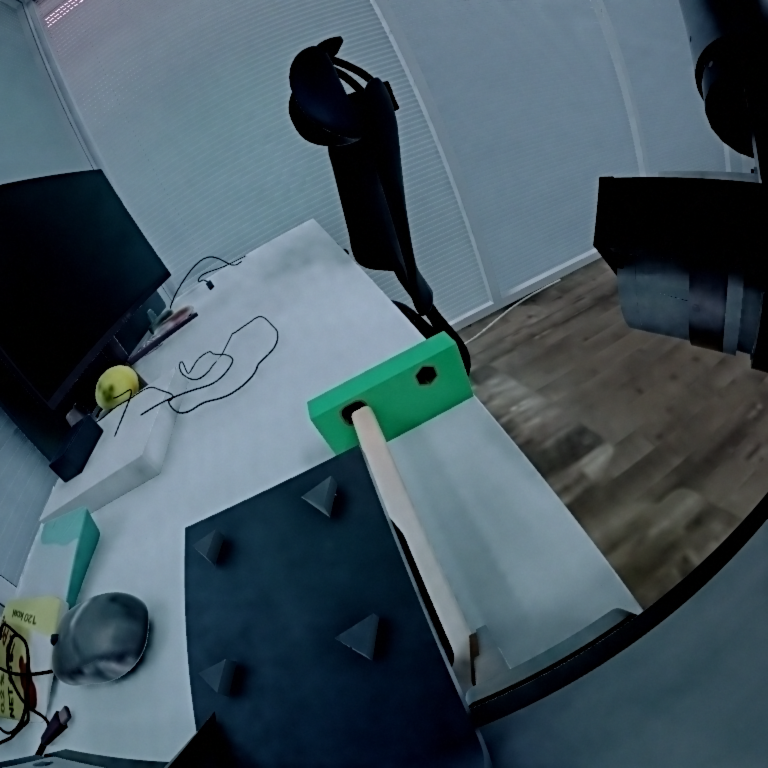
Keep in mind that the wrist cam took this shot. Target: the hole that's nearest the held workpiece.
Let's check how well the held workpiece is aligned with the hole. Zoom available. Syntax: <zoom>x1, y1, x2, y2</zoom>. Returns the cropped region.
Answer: <zoom>310, 370, 410, 470</zoom>
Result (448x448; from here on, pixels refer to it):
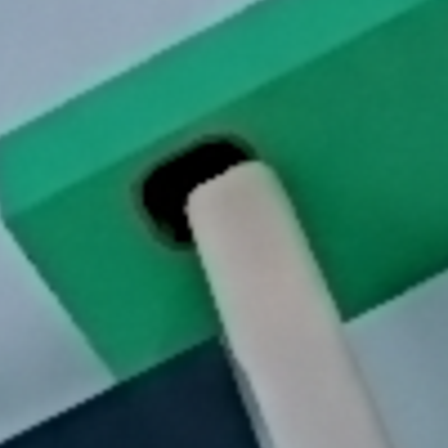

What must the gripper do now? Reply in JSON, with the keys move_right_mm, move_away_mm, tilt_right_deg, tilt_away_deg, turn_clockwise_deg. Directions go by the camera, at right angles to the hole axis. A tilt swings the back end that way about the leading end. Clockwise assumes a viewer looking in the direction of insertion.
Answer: {"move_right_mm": -3.8, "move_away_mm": -2.7, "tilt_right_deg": 0, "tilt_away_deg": -1, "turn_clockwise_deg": 0}
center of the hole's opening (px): (202, 192)
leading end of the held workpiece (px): (236, 204)
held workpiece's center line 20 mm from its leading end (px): (271, 294)
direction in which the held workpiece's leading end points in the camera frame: [-0.26, -0.50, 0.83]
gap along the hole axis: 1.8 mm
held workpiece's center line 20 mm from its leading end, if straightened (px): (271, 293)
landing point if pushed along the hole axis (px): (234, 197)
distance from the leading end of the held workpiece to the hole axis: 4.7 mm
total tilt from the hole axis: 1°
